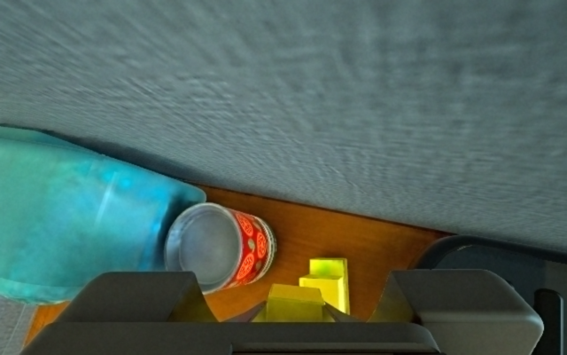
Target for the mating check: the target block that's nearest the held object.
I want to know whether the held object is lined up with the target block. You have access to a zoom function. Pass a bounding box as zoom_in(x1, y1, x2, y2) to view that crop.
zoom_in(250, 235, 370, 355)
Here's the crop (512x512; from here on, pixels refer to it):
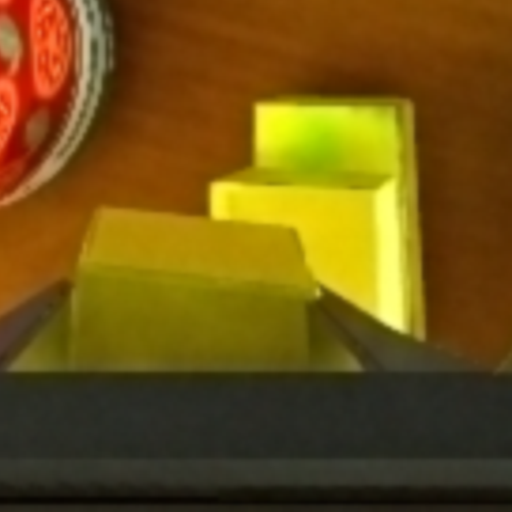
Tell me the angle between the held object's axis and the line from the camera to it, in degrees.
18 degrees
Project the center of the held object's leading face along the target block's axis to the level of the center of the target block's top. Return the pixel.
(236, 282)
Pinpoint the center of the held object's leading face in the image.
(188, 320)
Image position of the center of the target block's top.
(294, 284)
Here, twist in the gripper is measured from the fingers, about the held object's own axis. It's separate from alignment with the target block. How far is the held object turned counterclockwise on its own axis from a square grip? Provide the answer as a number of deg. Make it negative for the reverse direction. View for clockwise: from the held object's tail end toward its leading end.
-7
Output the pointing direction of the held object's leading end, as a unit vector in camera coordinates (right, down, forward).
[0.04, 0.15, 0.99]
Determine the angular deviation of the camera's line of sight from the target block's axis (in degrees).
14 degrees
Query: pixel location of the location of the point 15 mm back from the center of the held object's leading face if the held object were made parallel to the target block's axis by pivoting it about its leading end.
(157, 344)
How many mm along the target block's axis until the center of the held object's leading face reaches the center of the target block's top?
Hard to tell when looking along the axis: about 22 to 43 mm. A look from the side would settle it.
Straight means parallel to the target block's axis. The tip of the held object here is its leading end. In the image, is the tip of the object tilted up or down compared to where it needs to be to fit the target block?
up
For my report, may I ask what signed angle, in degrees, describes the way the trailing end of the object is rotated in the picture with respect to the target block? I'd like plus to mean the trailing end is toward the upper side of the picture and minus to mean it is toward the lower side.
-7°
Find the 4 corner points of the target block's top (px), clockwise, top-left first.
(207, 180), (379, 186), (389, 399), (209, 382)
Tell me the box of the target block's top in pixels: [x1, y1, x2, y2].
[207, 180, 389, 399]
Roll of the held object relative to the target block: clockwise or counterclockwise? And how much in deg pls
Clockwise, 7 degrees
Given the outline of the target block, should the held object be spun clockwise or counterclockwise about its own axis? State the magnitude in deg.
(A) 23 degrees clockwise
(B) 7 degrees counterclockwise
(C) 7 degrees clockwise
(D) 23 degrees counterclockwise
B
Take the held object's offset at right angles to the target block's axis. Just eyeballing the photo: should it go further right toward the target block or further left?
It should go further right.
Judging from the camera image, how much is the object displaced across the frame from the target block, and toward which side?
9.9 mm toward the left
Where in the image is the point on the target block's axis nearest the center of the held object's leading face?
(256, 323)
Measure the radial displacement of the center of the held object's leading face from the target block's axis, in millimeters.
9.9 mm
